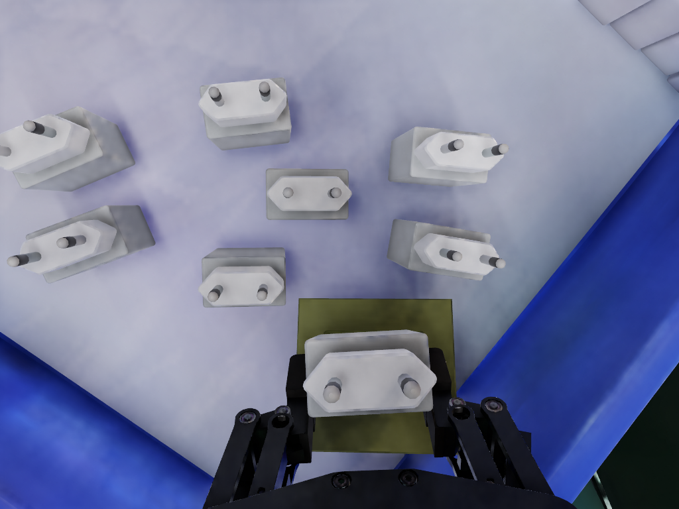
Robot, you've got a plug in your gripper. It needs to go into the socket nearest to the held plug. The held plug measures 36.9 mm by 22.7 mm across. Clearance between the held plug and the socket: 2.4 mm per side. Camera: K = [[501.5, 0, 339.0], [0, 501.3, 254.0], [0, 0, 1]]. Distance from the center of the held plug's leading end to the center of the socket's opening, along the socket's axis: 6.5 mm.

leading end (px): [365, 361]
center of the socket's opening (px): [374, 364]
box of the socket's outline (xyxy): [321, 330, 427, 401]
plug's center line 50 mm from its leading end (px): [368, 375]
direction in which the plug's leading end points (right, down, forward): [0.03, 0.13, 0.99]
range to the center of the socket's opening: 20.7 cm
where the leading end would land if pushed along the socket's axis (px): [365, 362]
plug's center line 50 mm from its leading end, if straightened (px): [364, 349]
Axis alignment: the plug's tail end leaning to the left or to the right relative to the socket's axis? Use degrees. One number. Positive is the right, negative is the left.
1
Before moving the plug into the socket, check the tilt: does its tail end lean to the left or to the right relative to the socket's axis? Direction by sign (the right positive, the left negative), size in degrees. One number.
1
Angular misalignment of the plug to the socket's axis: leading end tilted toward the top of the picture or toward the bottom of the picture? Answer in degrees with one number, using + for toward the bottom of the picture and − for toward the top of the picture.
-9
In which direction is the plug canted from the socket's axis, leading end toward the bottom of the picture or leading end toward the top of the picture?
up
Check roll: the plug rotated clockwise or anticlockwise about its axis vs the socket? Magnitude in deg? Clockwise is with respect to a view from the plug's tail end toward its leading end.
anticlockwise, 4 degrees
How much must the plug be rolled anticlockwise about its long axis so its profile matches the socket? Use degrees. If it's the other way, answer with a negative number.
-4
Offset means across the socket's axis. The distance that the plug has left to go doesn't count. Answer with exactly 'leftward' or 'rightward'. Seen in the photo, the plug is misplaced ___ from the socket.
leftward
